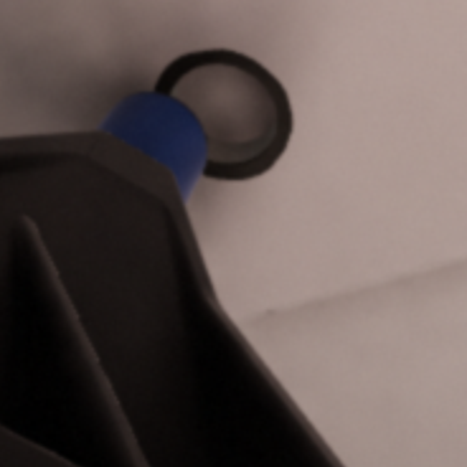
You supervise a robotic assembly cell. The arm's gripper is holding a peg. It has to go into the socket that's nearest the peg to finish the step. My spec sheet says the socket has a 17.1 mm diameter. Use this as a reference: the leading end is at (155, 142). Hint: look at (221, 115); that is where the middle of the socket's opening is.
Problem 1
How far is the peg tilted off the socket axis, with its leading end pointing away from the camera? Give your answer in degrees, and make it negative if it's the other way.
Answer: 3
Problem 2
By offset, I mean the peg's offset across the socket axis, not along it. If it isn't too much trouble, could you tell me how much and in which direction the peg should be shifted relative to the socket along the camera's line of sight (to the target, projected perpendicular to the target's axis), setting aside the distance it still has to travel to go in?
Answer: 2.7 mm toward the camera
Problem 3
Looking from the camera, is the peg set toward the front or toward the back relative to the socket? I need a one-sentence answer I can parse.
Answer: It is set toward the back.
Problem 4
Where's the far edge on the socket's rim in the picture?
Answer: (203, 161)
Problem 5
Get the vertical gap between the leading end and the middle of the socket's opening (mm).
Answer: 11.0 mm
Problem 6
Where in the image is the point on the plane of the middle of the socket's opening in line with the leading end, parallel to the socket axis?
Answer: (169, 109)
